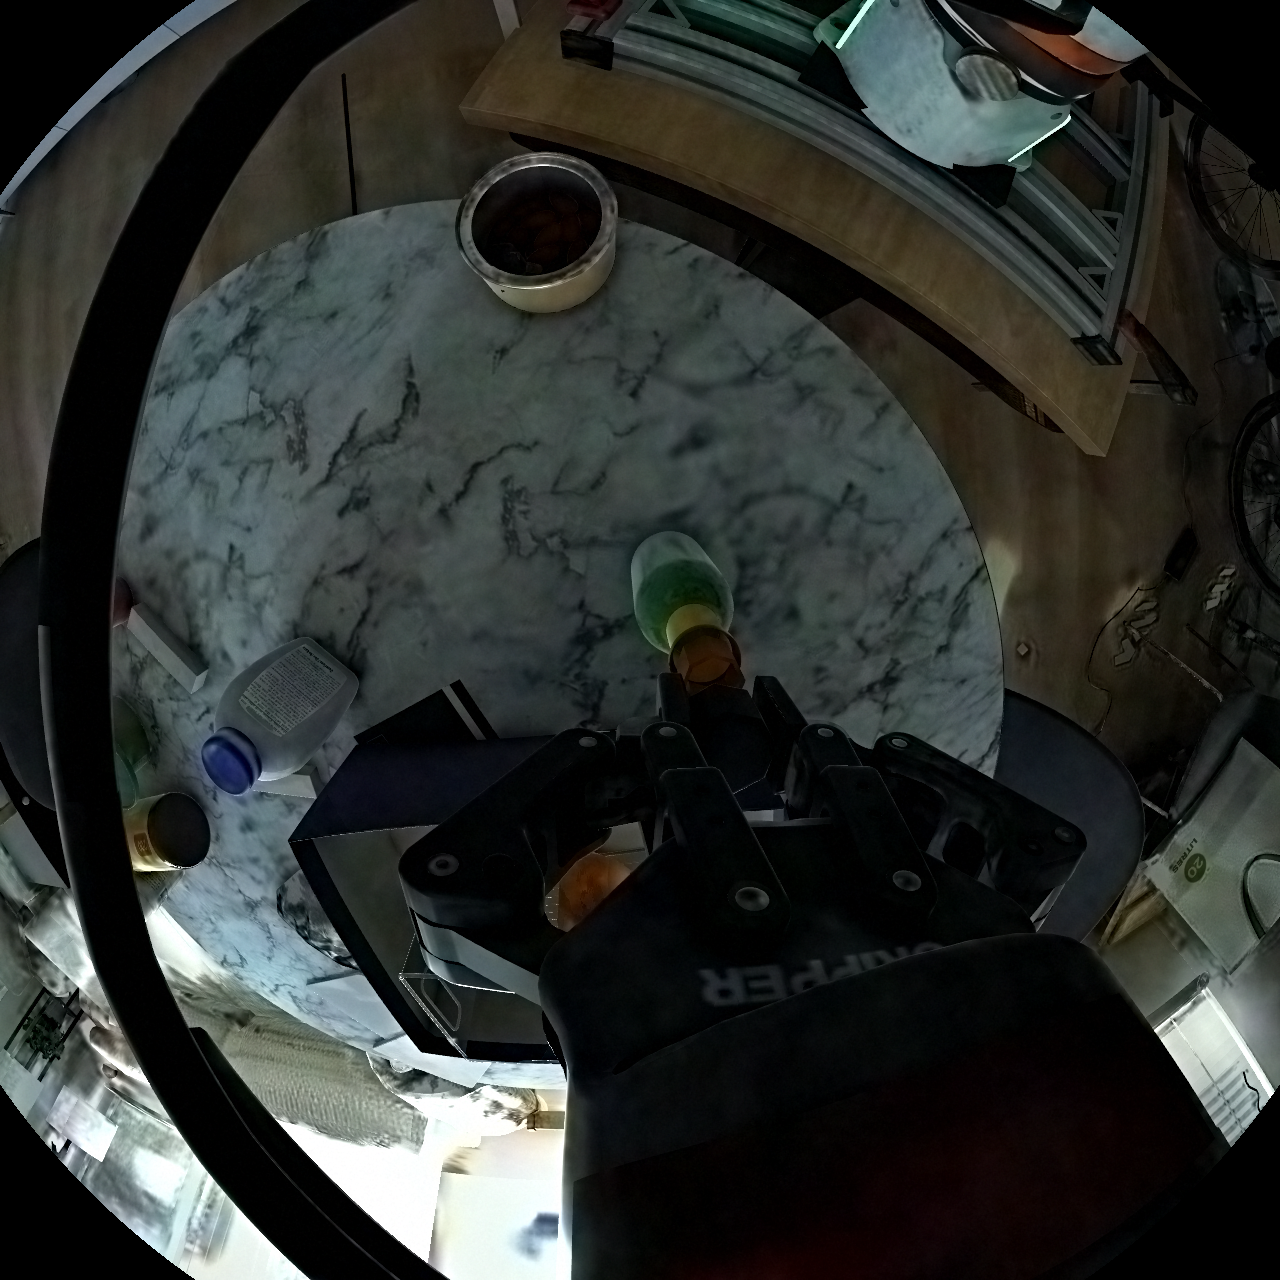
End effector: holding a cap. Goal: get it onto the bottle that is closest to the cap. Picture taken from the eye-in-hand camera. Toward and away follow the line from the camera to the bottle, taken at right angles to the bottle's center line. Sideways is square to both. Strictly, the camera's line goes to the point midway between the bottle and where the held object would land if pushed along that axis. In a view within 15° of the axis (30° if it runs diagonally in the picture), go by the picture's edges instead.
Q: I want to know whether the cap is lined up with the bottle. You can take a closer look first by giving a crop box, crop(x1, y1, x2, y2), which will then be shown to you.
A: crop(640, 610, 810, 780)
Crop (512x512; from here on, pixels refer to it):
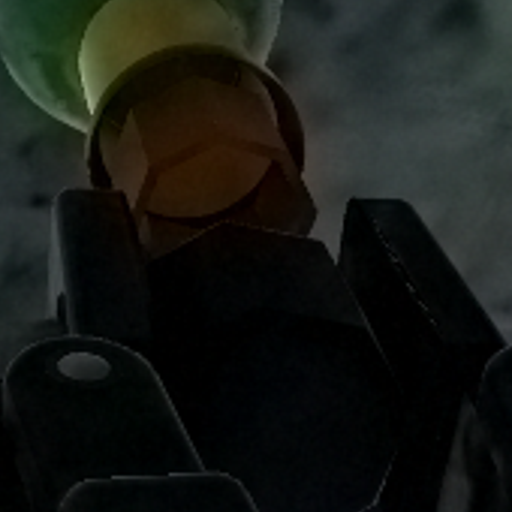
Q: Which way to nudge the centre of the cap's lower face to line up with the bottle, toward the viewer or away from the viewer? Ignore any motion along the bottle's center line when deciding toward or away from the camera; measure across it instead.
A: Toward
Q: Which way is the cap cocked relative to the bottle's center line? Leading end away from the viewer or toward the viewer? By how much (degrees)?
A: 0.5° away
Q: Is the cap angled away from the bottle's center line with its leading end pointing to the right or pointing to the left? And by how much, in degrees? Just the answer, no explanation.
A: 0.2° left
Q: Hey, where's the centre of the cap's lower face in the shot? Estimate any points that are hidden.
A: (233, 333)
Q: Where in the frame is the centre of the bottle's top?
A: (222, 222)
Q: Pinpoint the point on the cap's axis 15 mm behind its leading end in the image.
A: (260, 408)
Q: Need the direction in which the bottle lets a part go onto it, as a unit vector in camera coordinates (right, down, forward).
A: [-0.04, -0.35, 0.94]
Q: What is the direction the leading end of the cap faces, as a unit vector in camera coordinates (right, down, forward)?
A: [-0.04, -0.34, 0.94]
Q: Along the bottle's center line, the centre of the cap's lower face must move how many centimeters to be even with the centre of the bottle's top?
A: 1.9 cm
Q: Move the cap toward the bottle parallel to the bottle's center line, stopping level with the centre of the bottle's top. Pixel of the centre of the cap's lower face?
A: (205, 250)
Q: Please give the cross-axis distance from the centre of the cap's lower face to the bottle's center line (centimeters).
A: 0.4
